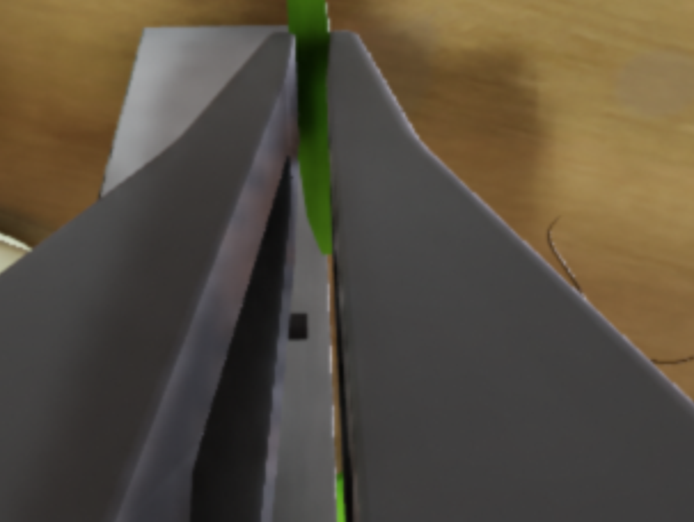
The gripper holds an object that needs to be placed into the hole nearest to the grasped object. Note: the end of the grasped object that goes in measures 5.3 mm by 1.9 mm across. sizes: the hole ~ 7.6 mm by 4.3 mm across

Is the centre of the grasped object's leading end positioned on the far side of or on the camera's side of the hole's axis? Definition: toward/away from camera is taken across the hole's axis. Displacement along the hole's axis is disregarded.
Far side

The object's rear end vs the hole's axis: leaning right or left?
Left

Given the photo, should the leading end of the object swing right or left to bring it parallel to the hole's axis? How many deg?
Left, 5 degrees

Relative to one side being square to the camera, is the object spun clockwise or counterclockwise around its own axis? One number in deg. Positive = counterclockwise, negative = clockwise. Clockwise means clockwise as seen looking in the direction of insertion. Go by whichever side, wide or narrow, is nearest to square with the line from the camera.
-5

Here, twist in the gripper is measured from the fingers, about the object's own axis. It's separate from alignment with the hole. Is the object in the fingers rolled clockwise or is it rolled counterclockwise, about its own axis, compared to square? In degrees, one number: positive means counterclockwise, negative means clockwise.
+2

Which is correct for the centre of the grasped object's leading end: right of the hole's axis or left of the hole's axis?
Right

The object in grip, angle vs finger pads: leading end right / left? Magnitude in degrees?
Right, 4 degrees
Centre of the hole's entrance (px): [280, 326]
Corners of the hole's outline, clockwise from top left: [254, 314], [307, 312], [307, 339], [253, 341]
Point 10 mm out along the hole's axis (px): [279, 275]
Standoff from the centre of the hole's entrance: 12 mm
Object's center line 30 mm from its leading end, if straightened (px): [330, 71]
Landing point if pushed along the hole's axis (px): [329, 312]
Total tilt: 5 degrees
